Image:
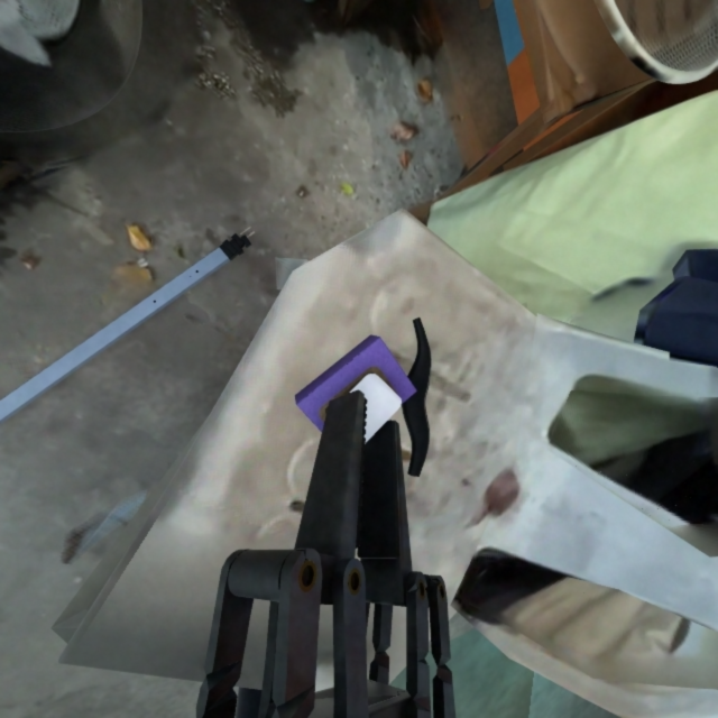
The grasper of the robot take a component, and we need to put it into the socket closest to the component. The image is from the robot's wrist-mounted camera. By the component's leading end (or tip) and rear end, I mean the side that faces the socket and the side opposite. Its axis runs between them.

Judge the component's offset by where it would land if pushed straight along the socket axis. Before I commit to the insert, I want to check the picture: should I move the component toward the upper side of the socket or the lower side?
Move it toward the lower side in the picture.
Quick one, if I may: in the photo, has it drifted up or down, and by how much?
Up, 2.9 mm
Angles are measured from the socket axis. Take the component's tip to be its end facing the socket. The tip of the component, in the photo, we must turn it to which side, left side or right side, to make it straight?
right
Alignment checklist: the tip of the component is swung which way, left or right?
left
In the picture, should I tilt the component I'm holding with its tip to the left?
No
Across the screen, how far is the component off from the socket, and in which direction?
2.5 mm to the left
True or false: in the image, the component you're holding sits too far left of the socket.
True
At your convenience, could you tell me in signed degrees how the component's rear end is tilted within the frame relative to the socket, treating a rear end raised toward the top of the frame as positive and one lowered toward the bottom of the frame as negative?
-13°
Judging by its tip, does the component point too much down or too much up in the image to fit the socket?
up
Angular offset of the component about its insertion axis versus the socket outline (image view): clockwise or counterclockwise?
counterclockwise
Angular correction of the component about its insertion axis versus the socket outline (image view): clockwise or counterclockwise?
clockwise
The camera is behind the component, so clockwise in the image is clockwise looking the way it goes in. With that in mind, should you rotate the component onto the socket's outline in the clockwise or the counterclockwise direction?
Rotate it in the clockwise direction.
